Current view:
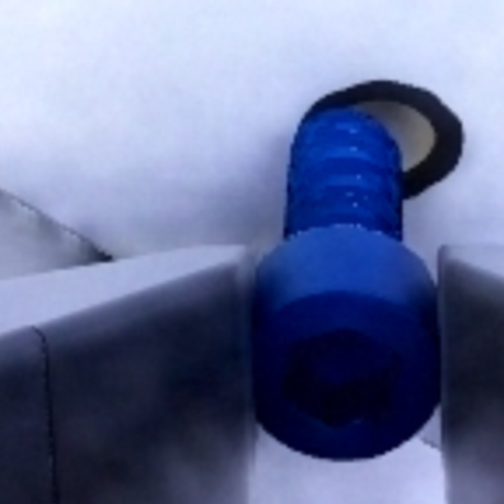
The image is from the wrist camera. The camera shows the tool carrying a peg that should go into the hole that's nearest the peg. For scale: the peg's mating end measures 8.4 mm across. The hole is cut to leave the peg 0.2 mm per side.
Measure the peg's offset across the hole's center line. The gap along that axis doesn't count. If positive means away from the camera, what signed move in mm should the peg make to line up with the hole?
+2.3 mm
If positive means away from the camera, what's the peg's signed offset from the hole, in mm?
-2.3 mm
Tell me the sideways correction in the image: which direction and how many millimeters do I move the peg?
Right, 2.5 mm
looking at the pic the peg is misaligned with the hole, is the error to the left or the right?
to the left
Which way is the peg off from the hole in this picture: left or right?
left
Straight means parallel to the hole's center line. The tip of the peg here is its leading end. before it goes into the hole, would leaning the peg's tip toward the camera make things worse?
no
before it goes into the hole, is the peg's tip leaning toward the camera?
no
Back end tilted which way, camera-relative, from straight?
Toward the camera.
